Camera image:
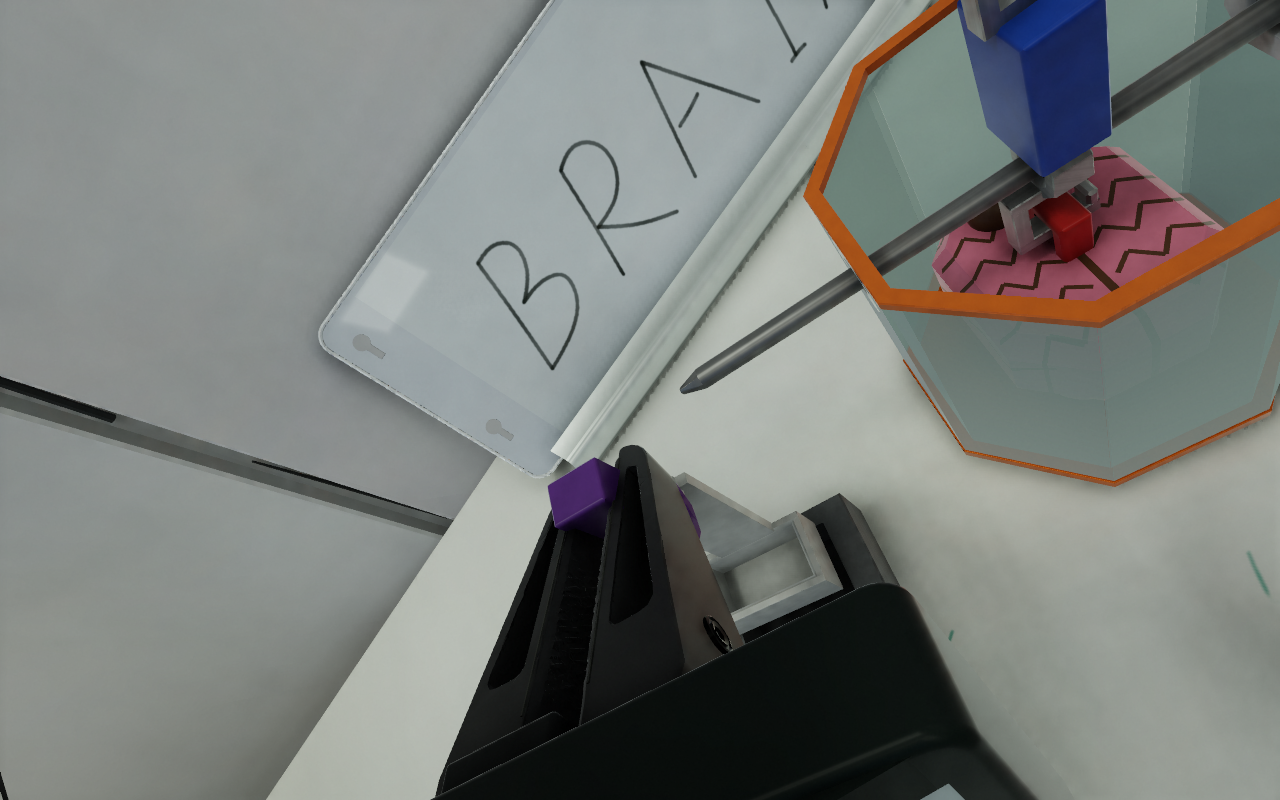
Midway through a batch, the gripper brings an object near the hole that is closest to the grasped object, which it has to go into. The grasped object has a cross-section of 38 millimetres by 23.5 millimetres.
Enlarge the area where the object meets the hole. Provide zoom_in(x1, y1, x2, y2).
zoom_in(550, 380, 970, 800)
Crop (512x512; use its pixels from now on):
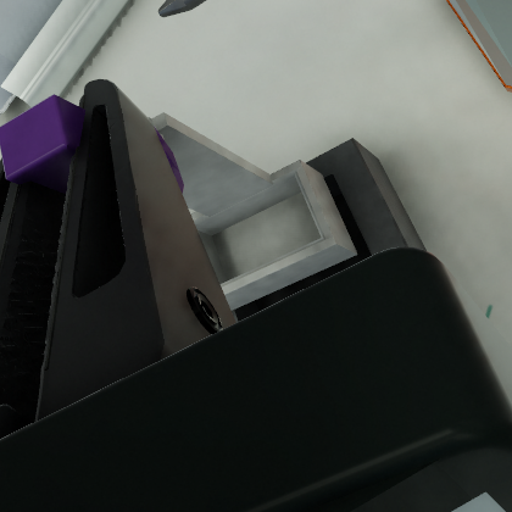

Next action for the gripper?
Move the object 1.9 mm closer to the camera. Then push it straight in.

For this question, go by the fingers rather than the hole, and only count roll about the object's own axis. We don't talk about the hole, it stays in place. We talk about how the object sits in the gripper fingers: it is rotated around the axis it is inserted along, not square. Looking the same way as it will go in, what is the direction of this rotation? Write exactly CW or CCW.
CW

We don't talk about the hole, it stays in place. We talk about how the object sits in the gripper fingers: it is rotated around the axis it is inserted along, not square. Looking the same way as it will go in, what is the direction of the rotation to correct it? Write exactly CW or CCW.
CCW

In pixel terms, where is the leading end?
(276, 242)

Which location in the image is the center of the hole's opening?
(286, 248)

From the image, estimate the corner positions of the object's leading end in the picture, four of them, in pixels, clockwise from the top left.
(203, 231), (321, 173), (358, 254), (230, 311)

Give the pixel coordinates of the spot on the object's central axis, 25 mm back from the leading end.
(235, 225)

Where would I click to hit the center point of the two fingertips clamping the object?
(75, 124)

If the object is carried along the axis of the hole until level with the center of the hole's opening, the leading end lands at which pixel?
(280, 244)

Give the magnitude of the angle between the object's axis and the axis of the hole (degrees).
1
